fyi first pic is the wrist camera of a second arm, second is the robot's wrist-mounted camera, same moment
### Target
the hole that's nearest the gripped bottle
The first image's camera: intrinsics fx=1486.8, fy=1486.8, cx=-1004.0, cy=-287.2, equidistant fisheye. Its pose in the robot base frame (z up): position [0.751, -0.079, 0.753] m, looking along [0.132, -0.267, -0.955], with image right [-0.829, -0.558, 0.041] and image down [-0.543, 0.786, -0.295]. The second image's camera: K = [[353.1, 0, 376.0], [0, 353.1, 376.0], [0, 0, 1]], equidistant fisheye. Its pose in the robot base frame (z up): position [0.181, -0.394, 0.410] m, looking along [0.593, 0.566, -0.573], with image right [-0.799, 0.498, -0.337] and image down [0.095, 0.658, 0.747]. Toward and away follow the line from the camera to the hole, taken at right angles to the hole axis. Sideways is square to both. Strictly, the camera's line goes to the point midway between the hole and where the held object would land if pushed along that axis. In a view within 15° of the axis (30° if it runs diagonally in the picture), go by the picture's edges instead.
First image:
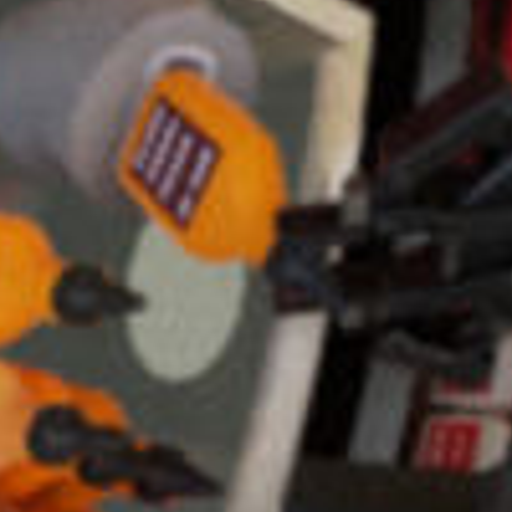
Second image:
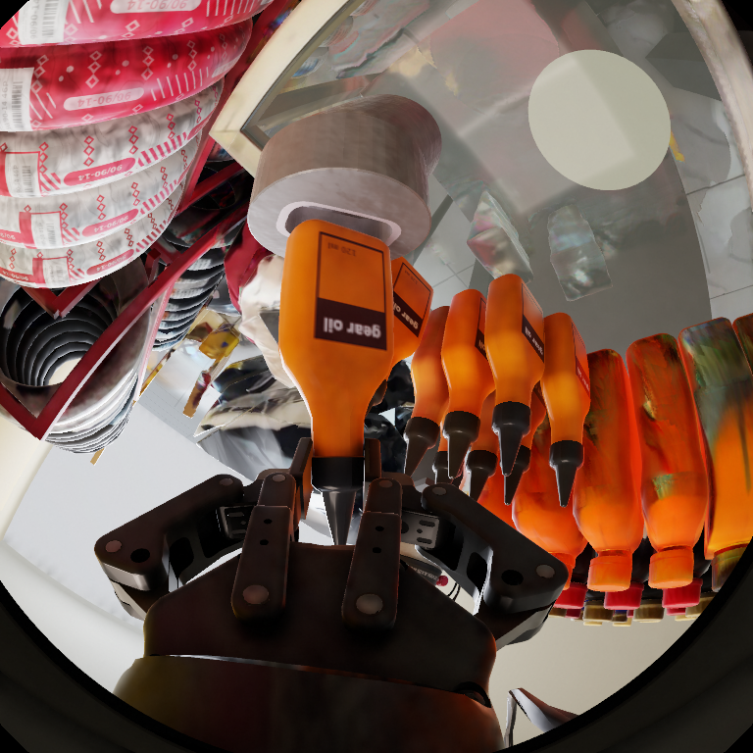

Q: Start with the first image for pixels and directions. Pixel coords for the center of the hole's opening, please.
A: (166, 117)
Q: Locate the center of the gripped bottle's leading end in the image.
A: (158, 126)
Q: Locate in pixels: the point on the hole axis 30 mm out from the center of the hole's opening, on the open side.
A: (193, 148)
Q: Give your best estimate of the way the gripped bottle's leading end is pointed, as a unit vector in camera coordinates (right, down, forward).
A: [0.20, -0.19, 0.96]
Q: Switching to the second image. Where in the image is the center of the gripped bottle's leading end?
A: (339, 241)
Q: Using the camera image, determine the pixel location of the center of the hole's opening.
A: (338, 228)
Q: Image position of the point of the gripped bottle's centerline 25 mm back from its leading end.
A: (338, 279)
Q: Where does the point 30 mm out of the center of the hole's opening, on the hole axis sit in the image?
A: (336, 277)
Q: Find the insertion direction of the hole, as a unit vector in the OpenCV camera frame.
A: [0.00, -0.99, 0.15]
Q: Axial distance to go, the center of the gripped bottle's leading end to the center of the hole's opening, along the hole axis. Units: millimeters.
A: 4.2 mm
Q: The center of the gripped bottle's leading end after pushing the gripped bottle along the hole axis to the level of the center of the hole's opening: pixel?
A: (339, 234)
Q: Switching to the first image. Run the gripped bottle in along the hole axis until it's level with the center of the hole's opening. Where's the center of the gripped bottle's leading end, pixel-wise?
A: (154, 122)
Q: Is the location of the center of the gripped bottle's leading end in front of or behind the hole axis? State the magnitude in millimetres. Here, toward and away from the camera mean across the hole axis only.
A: 3.4 mm in front
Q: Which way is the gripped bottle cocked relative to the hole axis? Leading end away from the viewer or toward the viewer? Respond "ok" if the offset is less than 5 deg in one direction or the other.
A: ok
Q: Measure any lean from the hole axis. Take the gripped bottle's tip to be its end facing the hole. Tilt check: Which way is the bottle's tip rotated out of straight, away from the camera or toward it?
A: The tip is rotated 3° toward the camera.
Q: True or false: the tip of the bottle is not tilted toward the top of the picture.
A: True
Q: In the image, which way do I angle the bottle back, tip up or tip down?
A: Tip up
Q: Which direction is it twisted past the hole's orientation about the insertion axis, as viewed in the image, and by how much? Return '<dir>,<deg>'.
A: clockwise,7
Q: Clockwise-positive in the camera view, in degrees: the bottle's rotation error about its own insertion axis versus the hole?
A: 7°
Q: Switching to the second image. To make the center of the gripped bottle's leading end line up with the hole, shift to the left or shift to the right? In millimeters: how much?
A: 0.5 mm left
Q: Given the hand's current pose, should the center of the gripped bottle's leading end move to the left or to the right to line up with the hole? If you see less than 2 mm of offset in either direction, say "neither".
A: neither
